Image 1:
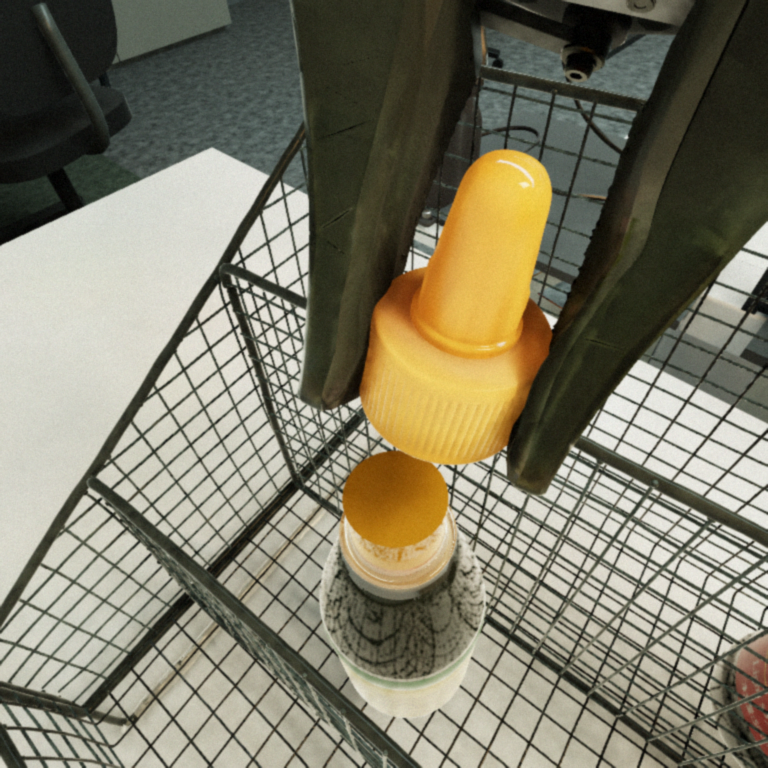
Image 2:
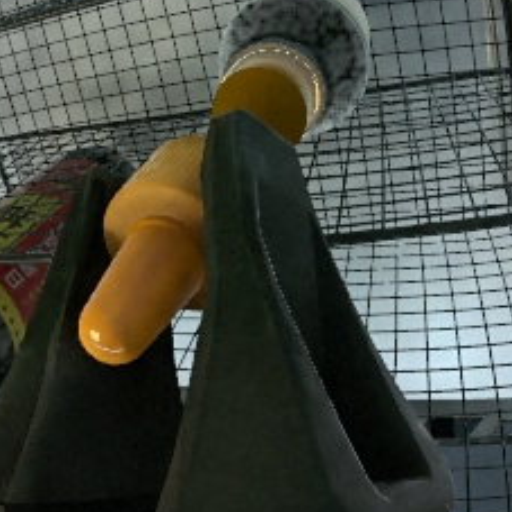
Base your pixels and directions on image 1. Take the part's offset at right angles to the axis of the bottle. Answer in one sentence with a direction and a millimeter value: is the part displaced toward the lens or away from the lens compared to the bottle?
It is displaced 3.3 mm away from the lens.
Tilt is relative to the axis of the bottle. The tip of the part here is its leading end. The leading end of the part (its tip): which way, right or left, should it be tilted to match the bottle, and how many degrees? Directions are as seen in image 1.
Right, 9°
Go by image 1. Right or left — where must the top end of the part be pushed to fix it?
It must be pushed to the left.
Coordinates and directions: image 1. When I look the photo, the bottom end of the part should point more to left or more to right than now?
right
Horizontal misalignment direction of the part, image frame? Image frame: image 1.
right
